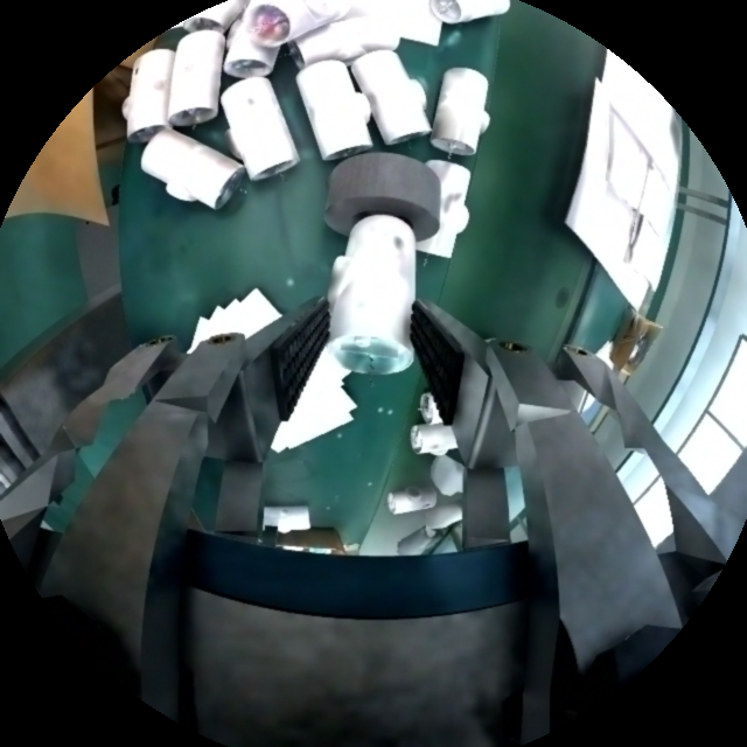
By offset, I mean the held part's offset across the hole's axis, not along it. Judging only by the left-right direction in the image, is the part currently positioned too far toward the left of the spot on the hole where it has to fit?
No
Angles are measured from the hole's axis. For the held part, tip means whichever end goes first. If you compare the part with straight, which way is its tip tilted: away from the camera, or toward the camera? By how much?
Away from the camera, 28.7 degrees
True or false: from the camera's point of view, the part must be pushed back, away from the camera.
True
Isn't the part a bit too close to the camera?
Yes
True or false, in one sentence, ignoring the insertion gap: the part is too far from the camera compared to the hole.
False, it is not too far from the camera.
